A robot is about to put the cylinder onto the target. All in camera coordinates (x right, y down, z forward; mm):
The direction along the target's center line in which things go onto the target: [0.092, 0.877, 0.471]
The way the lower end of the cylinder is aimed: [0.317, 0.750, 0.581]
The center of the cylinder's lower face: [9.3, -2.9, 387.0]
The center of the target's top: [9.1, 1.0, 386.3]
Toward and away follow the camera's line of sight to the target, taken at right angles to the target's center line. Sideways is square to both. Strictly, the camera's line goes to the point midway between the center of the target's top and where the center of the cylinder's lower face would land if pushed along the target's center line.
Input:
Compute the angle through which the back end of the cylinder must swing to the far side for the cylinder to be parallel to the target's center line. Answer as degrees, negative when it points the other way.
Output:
9
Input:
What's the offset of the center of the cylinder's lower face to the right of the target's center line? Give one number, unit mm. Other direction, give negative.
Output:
0.6
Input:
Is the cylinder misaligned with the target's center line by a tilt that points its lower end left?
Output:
no
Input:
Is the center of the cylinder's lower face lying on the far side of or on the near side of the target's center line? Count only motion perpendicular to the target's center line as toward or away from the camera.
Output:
far side
